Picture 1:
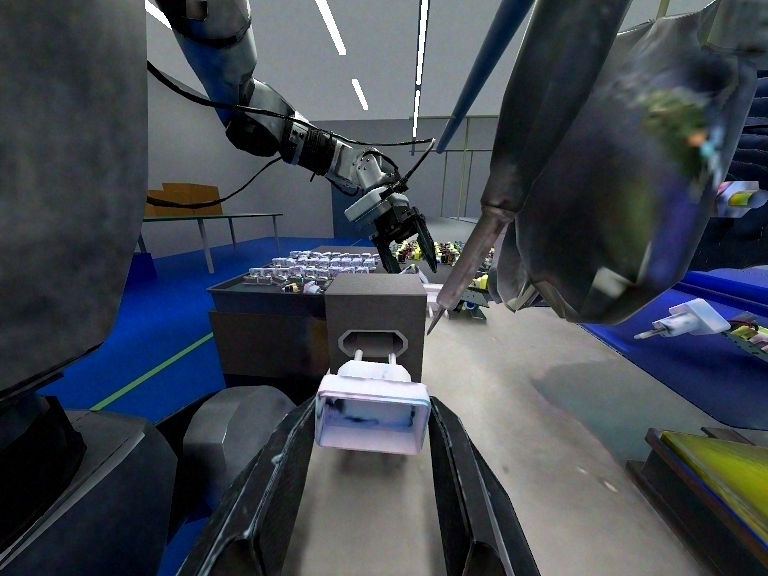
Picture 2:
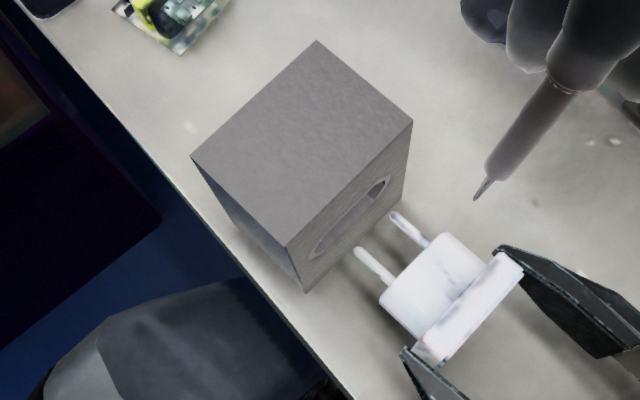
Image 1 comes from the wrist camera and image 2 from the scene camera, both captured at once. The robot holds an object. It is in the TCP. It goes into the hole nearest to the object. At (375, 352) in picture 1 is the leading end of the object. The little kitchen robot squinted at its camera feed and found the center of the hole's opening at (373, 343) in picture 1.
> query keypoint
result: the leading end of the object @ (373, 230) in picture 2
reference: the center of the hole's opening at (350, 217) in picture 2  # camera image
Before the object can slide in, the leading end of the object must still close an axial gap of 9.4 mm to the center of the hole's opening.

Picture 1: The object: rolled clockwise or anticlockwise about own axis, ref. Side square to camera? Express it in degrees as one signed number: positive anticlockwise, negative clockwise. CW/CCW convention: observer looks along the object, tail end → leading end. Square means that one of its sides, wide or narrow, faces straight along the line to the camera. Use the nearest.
-3
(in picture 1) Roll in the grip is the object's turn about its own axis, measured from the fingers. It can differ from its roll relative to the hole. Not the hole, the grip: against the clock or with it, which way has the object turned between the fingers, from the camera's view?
with
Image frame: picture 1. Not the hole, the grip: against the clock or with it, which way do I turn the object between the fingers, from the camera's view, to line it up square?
against
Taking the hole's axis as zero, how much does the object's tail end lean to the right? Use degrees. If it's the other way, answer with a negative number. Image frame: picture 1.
0
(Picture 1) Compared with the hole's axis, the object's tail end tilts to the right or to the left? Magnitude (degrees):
0°
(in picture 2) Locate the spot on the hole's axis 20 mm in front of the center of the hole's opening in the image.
(391, 254)
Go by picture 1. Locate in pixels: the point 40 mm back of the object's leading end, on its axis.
(372, 408)
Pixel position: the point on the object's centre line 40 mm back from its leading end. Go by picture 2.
(458, 307)
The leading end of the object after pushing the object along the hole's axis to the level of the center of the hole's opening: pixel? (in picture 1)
(376, 343)
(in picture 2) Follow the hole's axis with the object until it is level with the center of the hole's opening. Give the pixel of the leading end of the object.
(354, 213)
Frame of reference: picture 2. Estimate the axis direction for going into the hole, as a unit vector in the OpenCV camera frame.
[-0.71, -0.65, 0.27]
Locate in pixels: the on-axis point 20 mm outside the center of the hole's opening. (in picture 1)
(371, 364)
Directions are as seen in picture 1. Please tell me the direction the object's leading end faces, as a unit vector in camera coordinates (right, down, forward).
[0.00, -0.32, 0.95]
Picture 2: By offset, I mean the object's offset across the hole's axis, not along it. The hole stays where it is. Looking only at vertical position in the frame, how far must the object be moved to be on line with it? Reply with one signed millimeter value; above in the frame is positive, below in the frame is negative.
-2 mm
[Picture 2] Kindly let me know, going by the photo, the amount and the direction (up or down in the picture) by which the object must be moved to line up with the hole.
Down, 2 mm
